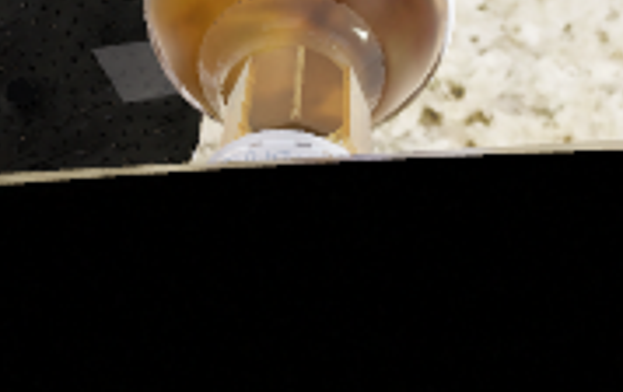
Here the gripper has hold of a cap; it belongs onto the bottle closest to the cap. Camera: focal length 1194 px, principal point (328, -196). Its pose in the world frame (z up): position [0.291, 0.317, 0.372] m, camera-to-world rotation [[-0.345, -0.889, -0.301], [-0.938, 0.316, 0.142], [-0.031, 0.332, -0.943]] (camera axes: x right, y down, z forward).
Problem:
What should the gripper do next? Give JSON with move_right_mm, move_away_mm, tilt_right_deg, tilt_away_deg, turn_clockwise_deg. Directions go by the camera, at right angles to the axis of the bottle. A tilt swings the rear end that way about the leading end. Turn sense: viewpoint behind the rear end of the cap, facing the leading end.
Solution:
{"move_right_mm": 0.5, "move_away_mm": 4.5, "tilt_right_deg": 1, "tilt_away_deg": 4, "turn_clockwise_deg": 0}

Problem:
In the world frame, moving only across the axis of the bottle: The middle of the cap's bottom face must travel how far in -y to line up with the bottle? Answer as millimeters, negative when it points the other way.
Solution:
-1.5

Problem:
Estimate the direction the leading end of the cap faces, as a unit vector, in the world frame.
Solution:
[-0.07, 0.03, -1.00]

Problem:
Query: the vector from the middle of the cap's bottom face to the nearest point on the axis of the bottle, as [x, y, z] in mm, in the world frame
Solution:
[-4.3, 1.5, 0.0]

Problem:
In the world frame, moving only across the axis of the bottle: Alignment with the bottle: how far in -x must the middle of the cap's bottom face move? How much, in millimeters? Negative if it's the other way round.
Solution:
4.3

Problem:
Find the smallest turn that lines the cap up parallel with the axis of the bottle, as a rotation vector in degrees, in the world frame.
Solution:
[-1, -4, 0]

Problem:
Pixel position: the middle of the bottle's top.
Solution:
(292, 180)

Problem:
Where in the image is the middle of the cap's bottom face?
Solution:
(285, 219)

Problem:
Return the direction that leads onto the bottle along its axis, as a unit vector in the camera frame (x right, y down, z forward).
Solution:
[0.03, -0.33, 0.94]

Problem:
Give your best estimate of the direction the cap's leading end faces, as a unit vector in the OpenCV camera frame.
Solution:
[0.03, -0.26, 0.97]

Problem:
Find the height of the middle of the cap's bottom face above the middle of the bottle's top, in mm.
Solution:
15.5

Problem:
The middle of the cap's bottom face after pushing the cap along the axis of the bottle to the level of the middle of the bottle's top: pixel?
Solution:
(291, 157)

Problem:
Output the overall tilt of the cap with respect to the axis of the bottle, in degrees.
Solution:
5
